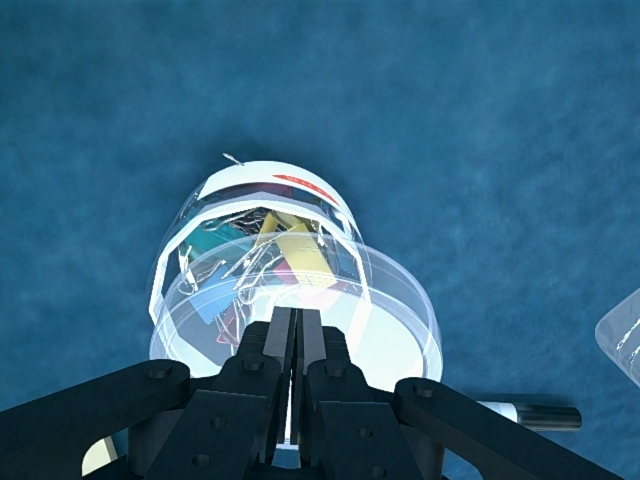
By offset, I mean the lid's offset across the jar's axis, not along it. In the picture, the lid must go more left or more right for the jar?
More left
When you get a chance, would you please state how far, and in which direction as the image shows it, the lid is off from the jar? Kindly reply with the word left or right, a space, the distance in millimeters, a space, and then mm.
right 14.6 mm
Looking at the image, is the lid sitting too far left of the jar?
No
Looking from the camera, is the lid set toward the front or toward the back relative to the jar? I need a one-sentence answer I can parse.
It is set toward the front.
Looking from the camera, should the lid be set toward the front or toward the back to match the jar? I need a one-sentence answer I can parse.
It should be set toward the back.
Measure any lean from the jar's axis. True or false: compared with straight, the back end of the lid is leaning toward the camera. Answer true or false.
false
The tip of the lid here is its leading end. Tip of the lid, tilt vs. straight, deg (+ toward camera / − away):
18°
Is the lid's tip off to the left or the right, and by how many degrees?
The right, 5°
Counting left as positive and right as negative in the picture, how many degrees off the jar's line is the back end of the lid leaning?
5°
